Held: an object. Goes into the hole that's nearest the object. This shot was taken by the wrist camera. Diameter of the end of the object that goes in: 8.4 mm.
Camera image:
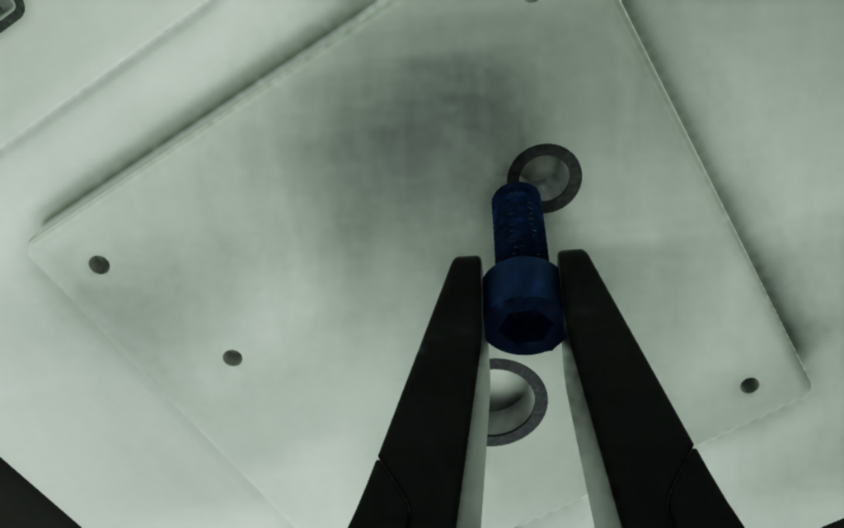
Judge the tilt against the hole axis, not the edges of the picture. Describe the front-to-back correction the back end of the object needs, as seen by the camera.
Leaning toward the camera
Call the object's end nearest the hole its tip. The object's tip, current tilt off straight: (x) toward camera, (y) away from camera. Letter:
x
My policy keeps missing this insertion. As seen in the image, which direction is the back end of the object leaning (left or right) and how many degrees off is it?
Left, 8 degrees
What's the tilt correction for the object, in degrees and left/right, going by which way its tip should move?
8° left
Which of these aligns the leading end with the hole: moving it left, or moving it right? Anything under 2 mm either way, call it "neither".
right
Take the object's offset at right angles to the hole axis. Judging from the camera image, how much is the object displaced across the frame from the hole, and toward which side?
5.6 mm toward the left
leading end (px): (516, 199)
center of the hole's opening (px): (544, 179)
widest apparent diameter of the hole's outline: 51 px
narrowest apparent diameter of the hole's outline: 46 px
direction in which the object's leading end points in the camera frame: [0.05, -0.68, 0.73]
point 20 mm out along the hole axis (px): (563, 230)
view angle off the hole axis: 24°
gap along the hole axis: 6.1 mm
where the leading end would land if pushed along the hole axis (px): (512, 185)
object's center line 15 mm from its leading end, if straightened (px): (527, 239)
